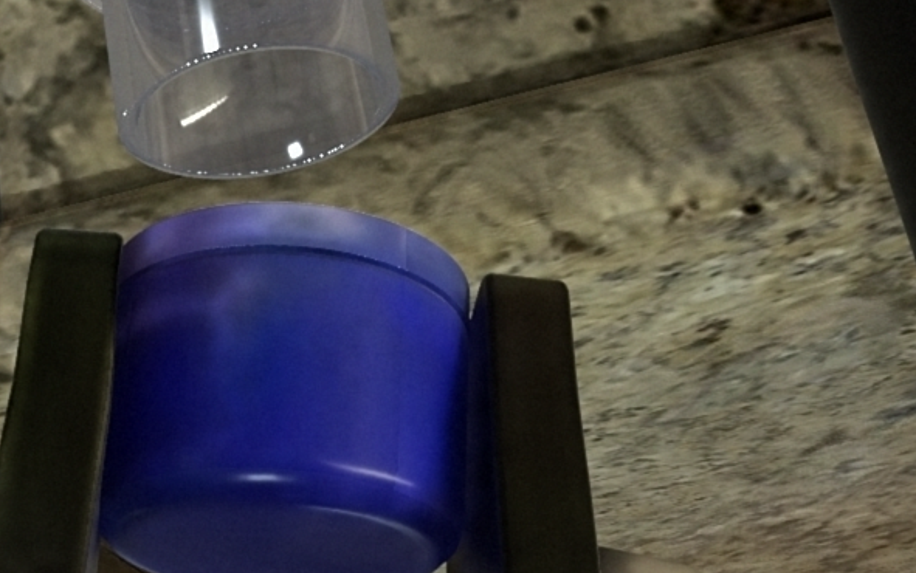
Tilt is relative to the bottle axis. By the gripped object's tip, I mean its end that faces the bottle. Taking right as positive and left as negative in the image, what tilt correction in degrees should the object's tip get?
-11°

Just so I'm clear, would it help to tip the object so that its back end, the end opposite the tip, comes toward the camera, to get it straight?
No

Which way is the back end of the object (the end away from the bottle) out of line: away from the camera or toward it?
Toward it

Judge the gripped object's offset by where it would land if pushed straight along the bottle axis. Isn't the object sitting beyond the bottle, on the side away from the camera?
Yes

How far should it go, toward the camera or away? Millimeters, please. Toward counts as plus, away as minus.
+1.8 mm

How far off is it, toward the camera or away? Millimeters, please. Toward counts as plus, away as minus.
-1.8 mm
